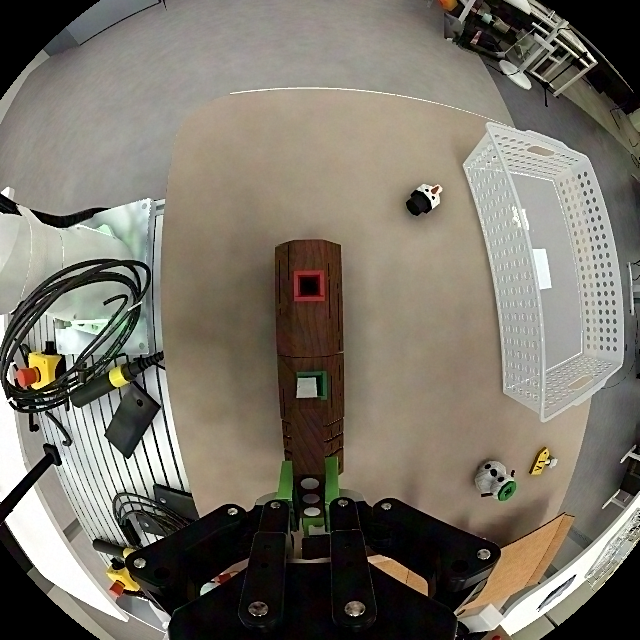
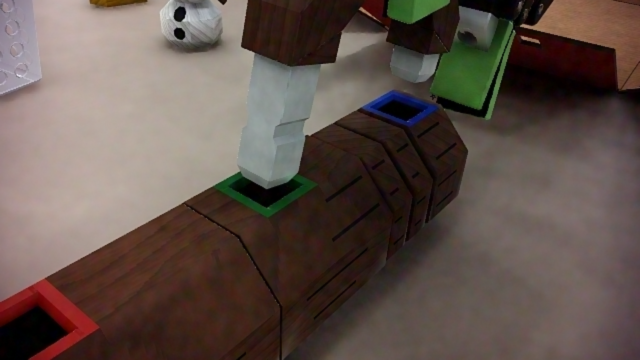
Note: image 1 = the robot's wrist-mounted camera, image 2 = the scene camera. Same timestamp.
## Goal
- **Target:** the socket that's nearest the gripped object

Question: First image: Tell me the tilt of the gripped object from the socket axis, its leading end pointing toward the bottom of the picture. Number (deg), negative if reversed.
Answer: -13.0
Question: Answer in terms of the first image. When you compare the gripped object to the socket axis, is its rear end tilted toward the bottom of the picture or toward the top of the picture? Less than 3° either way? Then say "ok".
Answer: Down
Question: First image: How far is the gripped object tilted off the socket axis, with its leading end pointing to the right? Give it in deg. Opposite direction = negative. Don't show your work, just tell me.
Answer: 1.1
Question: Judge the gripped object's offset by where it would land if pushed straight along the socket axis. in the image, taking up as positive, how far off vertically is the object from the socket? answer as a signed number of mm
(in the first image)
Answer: +3.5 mm
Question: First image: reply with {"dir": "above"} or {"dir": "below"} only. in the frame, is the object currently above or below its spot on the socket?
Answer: {"dir": "above"}
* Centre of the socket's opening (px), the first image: [311, 386]
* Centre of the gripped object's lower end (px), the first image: [307, 383]
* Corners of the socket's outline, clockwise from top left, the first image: [301, 376], [321, 376], [322, 395], [302, 396]
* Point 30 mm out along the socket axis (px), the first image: [313, 399]
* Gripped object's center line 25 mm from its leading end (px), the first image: [307, 402]
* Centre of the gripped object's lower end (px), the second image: [265, 179]
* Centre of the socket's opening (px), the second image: [265, 185]
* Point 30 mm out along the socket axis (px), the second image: [265, 86]
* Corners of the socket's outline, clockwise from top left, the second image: [229, 186], [264, 166], [301, 184], [266, 206]
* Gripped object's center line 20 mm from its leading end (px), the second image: [278, 109]
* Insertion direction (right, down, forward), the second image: [-0.05, 0.83, 0.55]
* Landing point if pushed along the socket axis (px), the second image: [265, 195]
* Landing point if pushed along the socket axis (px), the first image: [307, 381]
